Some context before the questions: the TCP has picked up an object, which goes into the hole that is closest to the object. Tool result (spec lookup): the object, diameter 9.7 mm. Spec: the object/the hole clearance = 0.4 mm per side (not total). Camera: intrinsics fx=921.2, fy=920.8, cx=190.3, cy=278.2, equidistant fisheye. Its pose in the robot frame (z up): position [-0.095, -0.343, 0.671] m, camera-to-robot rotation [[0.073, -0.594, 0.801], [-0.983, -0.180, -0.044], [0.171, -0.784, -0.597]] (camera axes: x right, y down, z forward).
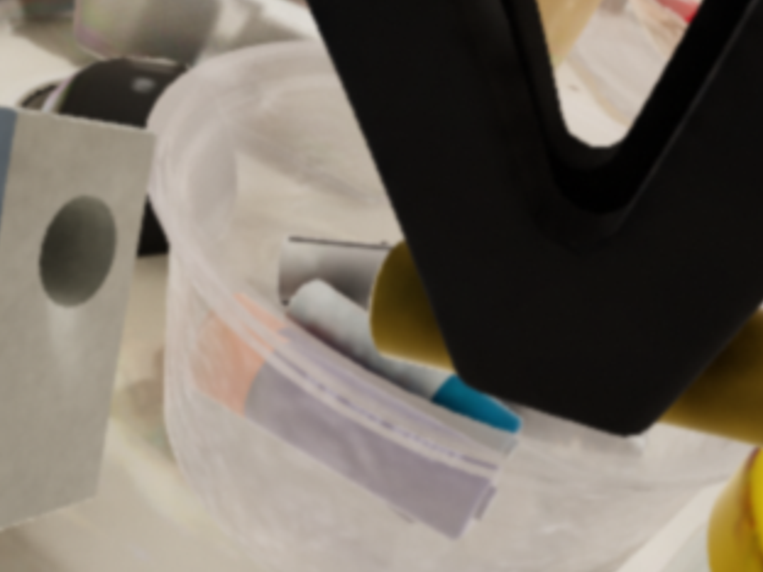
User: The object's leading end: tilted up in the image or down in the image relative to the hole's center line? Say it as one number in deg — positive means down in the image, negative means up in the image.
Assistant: +3

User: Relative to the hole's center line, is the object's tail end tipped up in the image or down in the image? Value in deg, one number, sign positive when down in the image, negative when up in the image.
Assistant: -3

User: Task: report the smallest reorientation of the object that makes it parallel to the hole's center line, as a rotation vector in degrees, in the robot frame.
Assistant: [3, -2, 0]

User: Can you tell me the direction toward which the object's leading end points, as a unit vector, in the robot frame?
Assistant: [0.50, 0.80, -0.33]

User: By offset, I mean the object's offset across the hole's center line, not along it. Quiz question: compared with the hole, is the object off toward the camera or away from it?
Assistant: Away from it

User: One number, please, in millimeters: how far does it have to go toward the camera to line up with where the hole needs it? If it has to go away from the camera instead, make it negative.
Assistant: +5 mm

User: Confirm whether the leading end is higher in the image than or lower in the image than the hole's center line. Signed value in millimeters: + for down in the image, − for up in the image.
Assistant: -3

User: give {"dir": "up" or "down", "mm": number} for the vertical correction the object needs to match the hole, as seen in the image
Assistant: {"dir": "down", "mm": 3}

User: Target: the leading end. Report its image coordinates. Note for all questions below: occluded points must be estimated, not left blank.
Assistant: (390, 296)

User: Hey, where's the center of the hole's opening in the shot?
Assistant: (79, 251)

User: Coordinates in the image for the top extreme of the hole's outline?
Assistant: (94, 196)

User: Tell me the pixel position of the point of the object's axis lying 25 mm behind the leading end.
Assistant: (695, 362)

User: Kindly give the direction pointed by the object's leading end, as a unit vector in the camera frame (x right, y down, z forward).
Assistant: [-0.81, -0.19, 0.56]

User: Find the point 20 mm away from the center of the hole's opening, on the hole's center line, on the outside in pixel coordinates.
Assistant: (265, 305)

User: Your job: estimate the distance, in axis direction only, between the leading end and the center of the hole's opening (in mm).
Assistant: 28 mm

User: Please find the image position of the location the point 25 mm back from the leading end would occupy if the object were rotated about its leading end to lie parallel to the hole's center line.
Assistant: (691, 378)

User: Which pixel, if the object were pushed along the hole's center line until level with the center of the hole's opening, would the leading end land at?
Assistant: (121, 225)

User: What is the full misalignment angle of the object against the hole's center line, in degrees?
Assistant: 3°
